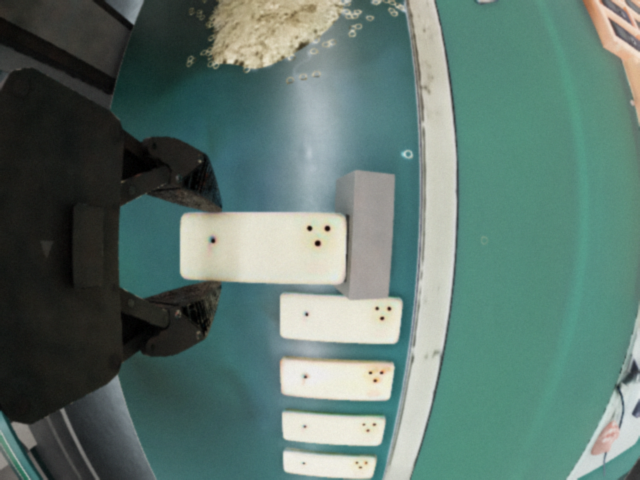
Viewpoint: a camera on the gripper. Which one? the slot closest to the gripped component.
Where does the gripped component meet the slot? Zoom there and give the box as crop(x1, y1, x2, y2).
crop(110, 130, 400, 420)
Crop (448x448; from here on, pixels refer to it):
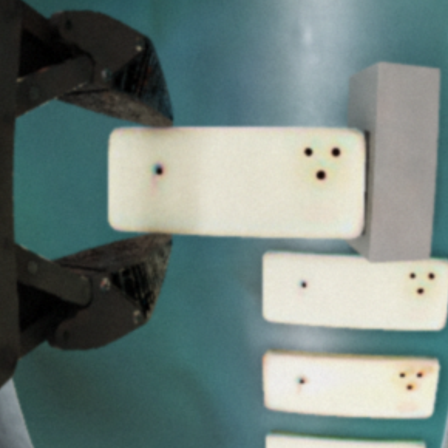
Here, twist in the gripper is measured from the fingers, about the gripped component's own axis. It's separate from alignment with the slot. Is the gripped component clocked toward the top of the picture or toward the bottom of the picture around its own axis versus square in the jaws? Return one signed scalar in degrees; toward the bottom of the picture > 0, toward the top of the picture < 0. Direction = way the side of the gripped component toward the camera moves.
0
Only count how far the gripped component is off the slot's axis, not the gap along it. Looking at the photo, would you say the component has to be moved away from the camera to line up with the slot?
Yes
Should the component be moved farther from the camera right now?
Yes
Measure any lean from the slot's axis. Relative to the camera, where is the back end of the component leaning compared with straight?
Away from the camera
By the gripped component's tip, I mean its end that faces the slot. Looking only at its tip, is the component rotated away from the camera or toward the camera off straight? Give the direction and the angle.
Toward the camera, 12°
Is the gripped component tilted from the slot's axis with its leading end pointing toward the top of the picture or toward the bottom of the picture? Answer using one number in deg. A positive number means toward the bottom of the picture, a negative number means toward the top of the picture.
0
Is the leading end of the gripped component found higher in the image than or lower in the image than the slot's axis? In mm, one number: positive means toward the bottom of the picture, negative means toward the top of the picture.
-0.2
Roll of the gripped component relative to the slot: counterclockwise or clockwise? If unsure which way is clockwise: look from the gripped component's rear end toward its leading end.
counterclockwise
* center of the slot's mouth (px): (364,183)
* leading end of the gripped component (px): (364,183)
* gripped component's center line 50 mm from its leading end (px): (253,181)
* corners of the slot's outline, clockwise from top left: (364,130), (370,130), (364,238), (359,234)
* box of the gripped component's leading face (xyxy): [362, 132, 365, 234]
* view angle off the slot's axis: 72°
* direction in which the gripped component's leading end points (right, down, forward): [1.00, 0.01, 0.02]
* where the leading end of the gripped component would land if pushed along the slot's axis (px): (369,183)
